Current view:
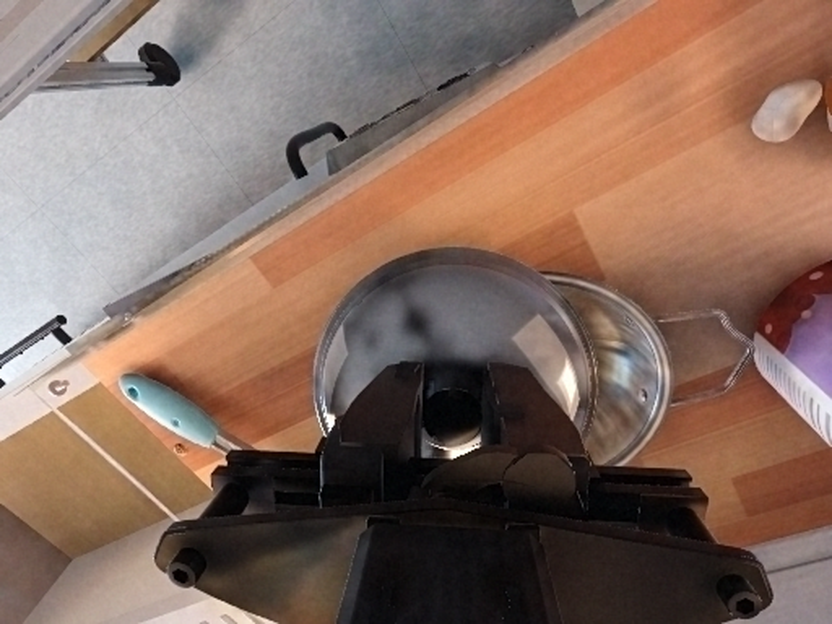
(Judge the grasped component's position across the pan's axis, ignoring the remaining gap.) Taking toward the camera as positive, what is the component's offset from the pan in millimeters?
16 mm

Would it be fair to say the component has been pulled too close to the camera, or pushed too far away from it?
pulled

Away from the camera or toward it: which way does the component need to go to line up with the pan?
away

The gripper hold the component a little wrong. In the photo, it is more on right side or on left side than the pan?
Left side

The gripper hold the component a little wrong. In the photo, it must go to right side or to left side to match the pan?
Right side

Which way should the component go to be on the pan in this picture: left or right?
right

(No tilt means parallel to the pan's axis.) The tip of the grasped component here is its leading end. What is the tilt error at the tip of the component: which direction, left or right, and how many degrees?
Left, 3°

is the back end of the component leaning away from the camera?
no
